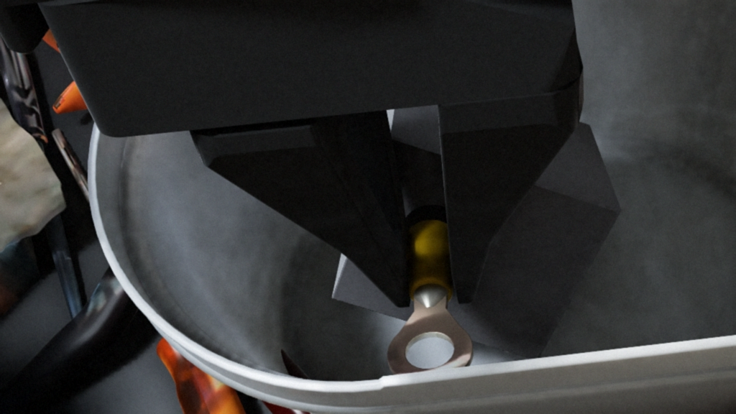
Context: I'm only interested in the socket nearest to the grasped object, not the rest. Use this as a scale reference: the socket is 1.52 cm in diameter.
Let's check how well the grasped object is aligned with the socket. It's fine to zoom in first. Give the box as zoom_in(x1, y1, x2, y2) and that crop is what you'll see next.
zoom_in(300, 150, 550, 400)
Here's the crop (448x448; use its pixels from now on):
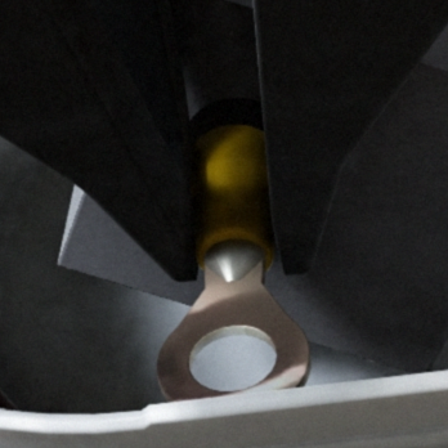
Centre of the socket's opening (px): (238, 145)
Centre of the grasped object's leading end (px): (236, 160)
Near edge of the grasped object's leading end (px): (237, 122)
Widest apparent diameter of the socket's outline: 111 px
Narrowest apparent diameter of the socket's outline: 94 px
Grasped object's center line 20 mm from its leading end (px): (234, 263)
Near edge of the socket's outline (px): (239, 97)
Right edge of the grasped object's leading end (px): (283, 161)
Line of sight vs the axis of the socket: 31 degrees
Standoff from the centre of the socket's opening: 7.8 mm
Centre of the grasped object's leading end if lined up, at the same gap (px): (237, 176)
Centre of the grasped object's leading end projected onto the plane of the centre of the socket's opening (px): (237, 129)

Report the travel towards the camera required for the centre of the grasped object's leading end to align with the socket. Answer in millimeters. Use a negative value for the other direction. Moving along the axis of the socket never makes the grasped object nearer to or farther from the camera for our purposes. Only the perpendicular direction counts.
-2.6

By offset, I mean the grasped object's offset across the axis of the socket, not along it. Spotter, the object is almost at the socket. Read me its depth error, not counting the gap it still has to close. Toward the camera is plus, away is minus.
+2.6 mm

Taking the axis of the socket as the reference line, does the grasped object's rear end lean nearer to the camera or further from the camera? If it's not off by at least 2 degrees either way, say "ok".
Further

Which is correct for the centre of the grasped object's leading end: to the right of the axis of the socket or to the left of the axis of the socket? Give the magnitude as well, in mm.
0.2 mm left
